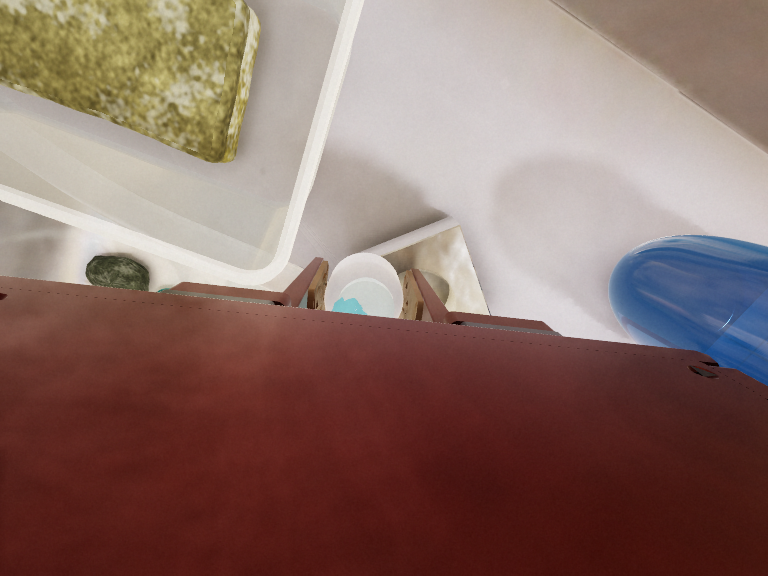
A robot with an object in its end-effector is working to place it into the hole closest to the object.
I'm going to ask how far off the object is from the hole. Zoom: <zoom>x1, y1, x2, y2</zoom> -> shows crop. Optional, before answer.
<zoom>180, 110, 530, 460</zoom>
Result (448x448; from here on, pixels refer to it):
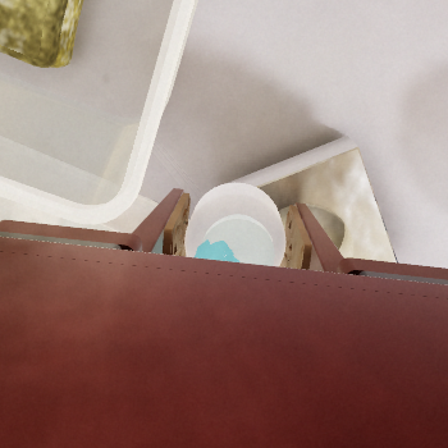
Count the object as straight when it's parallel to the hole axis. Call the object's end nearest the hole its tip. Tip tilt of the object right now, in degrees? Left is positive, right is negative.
+4°
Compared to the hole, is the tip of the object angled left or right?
Left.
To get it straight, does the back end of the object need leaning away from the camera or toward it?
Away from the camera
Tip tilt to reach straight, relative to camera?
5° toward the camera.
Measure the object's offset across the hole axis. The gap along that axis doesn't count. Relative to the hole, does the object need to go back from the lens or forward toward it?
Back from the lens, 8.8 mm.
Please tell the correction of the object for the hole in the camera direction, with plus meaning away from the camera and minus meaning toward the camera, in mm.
+8.8 mm
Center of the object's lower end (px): (236, 227)
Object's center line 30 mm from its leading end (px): (235, 252)
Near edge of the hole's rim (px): (307, 203)
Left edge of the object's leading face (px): (190, 225)
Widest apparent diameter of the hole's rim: 99 px
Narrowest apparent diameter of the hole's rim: 92 px
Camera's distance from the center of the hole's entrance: 16.6 cm
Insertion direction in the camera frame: [0.04, -0.32, 0.95]
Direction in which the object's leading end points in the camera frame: [-0.04, -0.24, 0.97]
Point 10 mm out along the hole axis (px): (305, 262)
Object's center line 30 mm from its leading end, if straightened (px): (226, 261)
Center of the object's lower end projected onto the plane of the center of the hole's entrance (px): (236, 224)
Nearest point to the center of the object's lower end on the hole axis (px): (304, 254)
